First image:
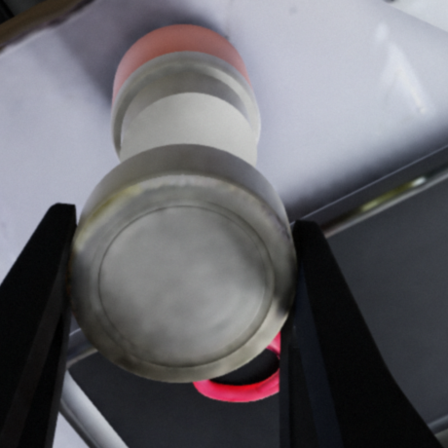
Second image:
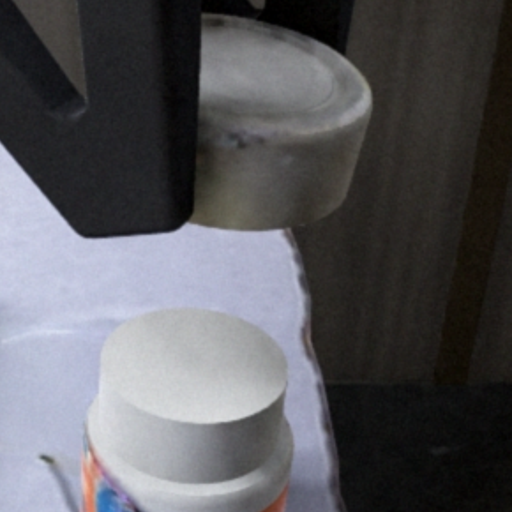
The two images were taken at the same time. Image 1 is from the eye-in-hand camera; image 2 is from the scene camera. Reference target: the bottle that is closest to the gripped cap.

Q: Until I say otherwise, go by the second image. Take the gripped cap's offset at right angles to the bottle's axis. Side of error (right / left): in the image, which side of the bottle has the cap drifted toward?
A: Right
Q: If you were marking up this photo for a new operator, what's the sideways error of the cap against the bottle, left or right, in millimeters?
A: Right, 0.9 mm
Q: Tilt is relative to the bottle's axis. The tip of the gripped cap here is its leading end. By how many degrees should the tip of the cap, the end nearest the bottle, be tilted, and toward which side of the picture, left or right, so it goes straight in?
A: 6.5° to the right
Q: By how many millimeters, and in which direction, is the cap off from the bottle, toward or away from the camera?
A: 1.7 mm away from the camera
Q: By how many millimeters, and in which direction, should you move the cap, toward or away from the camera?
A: 1.7 mm toward the camera
